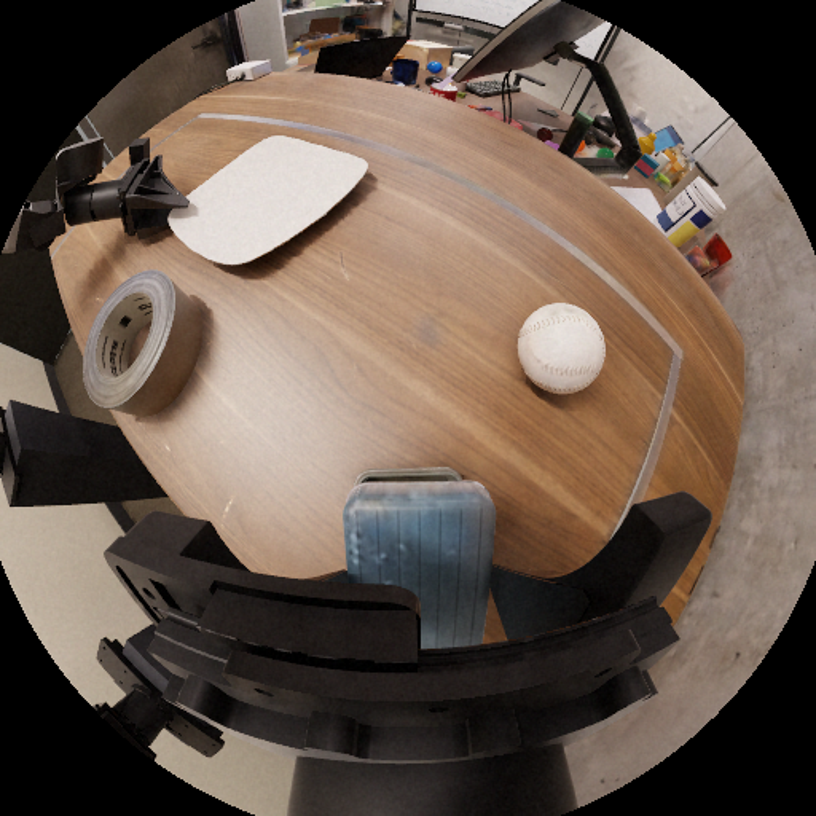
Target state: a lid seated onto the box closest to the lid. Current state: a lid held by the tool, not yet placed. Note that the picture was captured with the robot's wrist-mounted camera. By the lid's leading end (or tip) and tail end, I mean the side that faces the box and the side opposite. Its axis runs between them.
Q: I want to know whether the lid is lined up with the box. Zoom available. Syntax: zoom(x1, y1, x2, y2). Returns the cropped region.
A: zoom(270, 430, 560, 720)
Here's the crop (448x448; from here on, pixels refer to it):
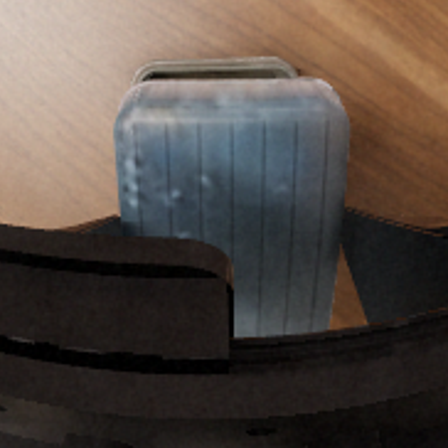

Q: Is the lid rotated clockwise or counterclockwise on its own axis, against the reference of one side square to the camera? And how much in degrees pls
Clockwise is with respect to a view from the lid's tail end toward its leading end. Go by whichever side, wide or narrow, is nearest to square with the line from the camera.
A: Clockwise, 2°

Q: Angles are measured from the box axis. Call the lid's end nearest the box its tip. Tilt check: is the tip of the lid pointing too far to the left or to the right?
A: right

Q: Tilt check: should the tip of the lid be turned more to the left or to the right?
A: left

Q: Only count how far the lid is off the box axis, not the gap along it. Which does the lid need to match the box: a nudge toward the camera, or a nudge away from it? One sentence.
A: It needs a nudge toward the camera.

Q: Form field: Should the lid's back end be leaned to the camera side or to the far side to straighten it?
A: The back end should be leaned 9° to the camera side.
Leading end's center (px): (231, 228)
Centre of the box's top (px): (219, 189)
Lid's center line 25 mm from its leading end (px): (233, 267)
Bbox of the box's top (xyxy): [134, 62, 297, 297]
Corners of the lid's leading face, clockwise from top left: (117, 79), (342, 75), (320, 329), (139, 333)
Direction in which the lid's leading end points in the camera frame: [0.01, 0.01, 1.00]
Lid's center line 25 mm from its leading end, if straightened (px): (239, 255)
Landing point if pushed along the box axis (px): (221, 197)
